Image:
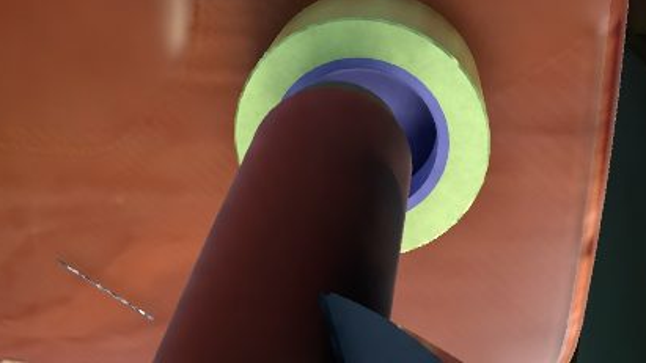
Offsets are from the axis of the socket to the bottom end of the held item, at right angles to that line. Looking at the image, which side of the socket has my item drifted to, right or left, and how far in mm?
Left, 5.2 mm

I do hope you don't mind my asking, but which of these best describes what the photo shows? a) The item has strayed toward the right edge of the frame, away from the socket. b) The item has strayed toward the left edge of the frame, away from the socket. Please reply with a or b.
b

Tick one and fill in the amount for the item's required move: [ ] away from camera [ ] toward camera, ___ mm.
Away from camera, 2.9 mm

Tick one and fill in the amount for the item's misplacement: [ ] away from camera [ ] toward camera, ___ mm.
Toward camera, 2.9 mm

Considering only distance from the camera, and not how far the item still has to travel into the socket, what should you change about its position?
Move it farther from the camera
